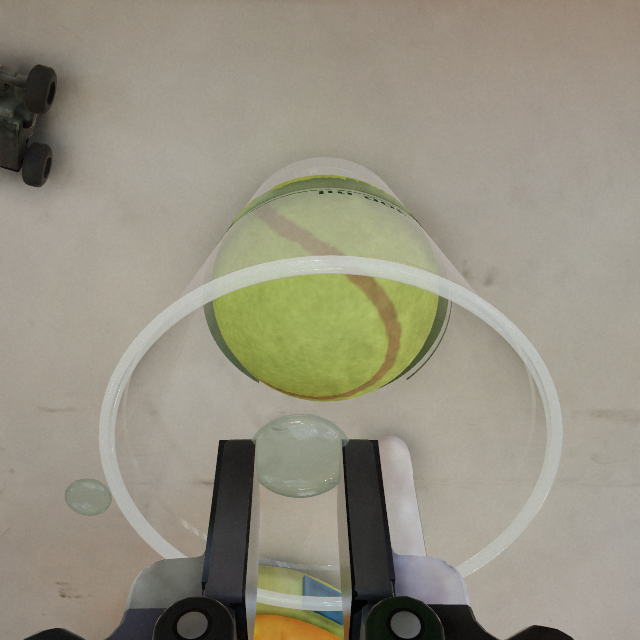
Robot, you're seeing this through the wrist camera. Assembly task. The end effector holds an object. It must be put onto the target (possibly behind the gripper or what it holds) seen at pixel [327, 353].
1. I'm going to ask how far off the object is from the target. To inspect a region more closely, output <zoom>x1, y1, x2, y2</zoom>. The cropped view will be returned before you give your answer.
<zoom>120, 220, 440, 540</zoom>
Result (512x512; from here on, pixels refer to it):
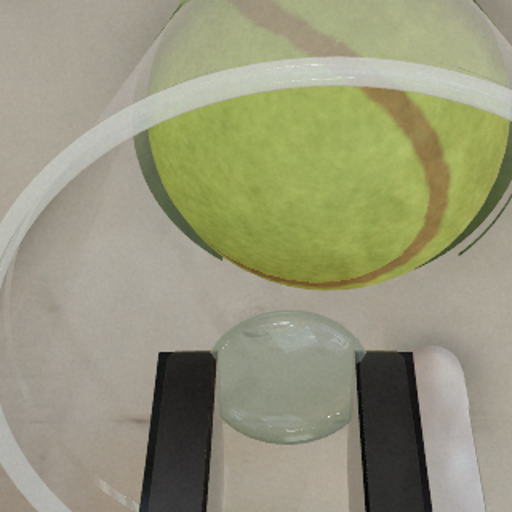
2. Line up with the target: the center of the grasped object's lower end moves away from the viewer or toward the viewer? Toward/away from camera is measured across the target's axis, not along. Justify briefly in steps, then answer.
Leading end at (288, 361), target at (331, 212)
Gap along the axis ≈ 40.4 mm
Pushed straight on, it lands at (290, 184)
Its miss has a component of 28.4 px toward the viewer
Scale that way ≈ 5.29 px/mm
Offset = 28.4 / 5.29 = 5.4 mm
Answer: away
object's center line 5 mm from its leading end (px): (288, 390)
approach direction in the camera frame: [-0.01, -0.54, 0.84]
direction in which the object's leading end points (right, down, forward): [-0.02, -0.56, 0.83]
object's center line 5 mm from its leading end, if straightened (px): (287, 389)
